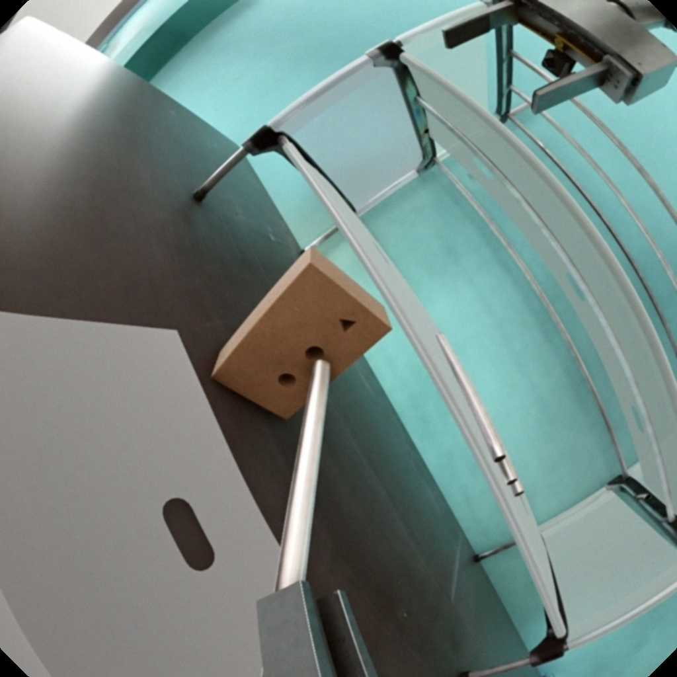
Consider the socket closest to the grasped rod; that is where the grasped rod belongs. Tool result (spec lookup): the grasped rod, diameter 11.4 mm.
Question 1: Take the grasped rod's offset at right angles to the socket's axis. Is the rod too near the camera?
No
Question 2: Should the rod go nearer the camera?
Yes
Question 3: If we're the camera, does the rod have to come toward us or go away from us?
toward us
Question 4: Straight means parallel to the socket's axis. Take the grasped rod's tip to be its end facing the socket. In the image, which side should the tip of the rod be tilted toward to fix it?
Left
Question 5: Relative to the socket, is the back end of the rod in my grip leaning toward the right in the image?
No
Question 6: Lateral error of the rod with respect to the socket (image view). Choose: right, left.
Right
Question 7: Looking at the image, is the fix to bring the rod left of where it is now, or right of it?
The fix is to bring it left.
